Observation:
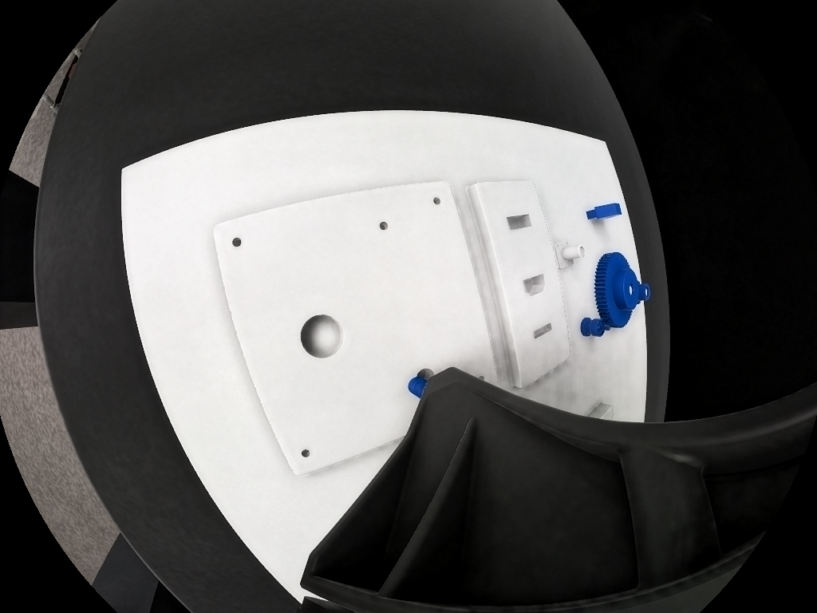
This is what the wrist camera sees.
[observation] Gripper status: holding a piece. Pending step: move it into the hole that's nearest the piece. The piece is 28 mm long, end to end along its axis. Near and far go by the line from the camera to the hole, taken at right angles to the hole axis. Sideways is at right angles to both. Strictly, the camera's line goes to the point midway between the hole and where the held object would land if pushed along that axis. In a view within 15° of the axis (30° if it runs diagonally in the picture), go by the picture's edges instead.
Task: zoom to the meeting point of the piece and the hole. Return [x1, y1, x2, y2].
[360, 330, 460, 430]
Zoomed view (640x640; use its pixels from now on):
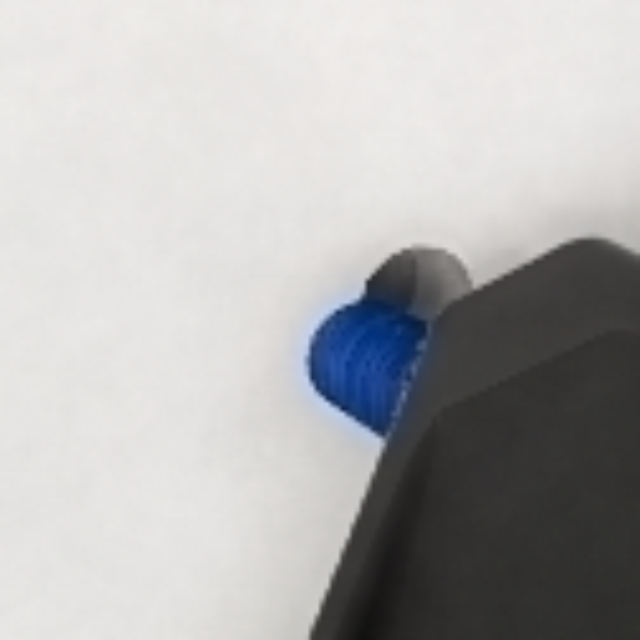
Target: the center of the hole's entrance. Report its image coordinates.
(419, 308)
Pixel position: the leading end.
(359, 352)
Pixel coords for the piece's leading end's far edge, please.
(404, 376)
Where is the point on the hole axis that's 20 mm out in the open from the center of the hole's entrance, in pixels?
(561, 377)
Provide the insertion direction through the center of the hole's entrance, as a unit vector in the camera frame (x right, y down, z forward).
[-0.39, 0.00, 0.92]
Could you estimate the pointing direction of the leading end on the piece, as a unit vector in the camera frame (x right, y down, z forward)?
[-0.39, -0.01, 0.92]
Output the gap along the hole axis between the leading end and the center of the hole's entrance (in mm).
3 mm
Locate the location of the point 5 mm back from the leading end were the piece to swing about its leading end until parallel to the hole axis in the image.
(390, 370)
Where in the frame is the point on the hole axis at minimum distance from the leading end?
(434, 315)
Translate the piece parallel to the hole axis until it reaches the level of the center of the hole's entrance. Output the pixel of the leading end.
(345, 344)
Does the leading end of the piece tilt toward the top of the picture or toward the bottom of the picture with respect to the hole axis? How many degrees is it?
up, 1°
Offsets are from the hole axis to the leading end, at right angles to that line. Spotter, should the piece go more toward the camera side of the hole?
No
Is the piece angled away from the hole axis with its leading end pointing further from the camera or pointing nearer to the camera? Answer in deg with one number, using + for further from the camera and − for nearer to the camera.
-1
